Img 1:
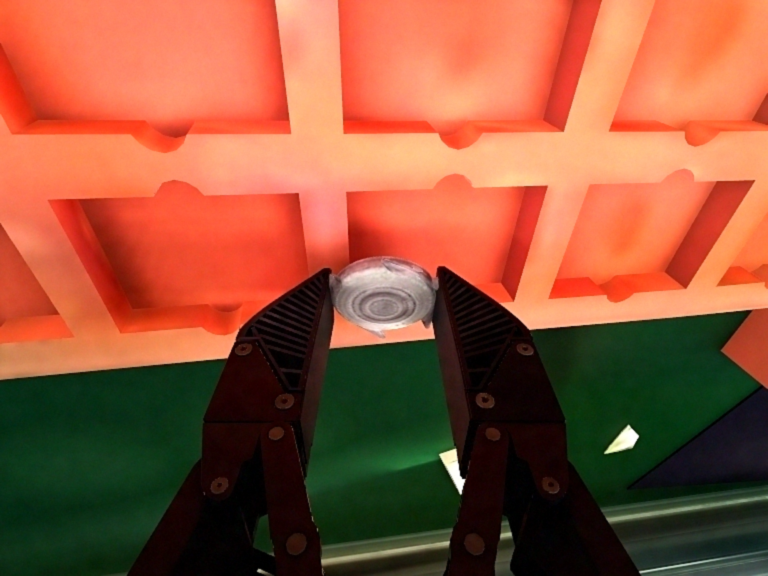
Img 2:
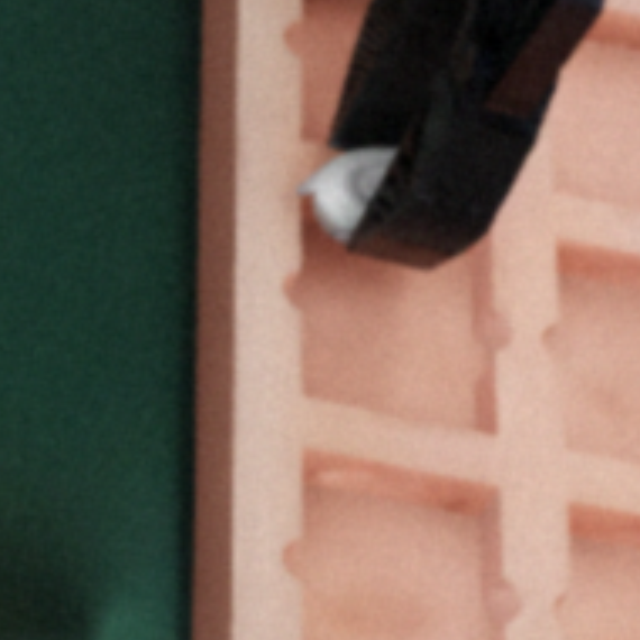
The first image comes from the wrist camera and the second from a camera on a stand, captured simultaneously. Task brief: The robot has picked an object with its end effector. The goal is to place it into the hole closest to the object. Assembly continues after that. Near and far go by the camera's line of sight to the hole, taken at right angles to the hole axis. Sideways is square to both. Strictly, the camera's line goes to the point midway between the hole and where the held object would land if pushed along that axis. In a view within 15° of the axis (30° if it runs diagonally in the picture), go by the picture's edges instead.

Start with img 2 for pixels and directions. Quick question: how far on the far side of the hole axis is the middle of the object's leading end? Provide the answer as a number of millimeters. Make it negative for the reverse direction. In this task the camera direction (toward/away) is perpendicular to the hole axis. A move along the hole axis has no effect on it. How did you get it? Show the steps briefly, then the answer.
Img 2: leading end at [382, 211], hole at [397, 308]
Img 1: leading end at [383, 287], hole at [442, 253]
Let g be the gap along the axis, d the offset away from img 2's camera, and s the offset to the right in img 2
s ≈ -18.8 mm
In img 2 it looks 21.9 mm out along the axis: 0.69 g + 0.72 d + 0.01 s = 21.9
In img 1 it looks 0.8 mm out along the axis: 0.6 g - 0.66 d - 0.46 s = 0.8
Solving: g = 10.1 mm, d = 21.0 mm
=> 21.0

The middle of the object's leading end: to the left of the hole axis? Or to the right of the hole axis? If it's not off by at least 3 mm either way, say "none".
Left

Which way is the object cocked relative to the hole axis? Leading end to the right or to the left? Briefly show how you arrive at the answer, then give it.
Leading end at [382, 211]
10 mm back along its center line: [386, 186]
If it were straight, that would be at [395, 191]
The difference has a component of 10.4 px to the left
At about 3.41 px/mm, that's 10.4 / 3.41 = 3.0 mm
Its tail end leans asin(3.0 / 10) = 17° that way, so its leading end points to the right
=> Right

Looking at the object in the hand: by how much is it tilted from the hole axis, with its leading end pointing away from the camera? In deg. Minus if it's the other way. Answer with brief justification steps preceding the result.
Leading end at [382, 211]
10 mm back along its center line: [386, 186]
If it were straight, that would be at [395, 191]
The difference has a component of 0.6 px further from the camera
At about 2.41 px/mm, that's 0.6 / 2.41 = 0.2 mm
Its tail end leans asin(0.2 / 10) = 1° that way, so its leading end points nearer to the camera
=> -1

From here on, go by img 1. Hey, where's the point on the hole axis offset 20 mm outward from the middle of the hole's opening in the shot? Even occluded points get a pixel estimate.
[456, 280]

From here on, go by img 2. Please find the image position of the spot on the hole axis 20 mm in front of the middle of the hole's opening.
[423, 268]

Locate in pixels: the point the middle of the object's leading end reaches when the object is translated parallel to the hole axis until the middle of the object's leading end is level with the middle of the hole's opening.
[370, 232]

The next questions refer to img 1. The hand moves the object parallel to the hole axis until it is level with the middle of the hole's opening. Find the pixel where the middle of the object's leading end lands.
[379, 273]
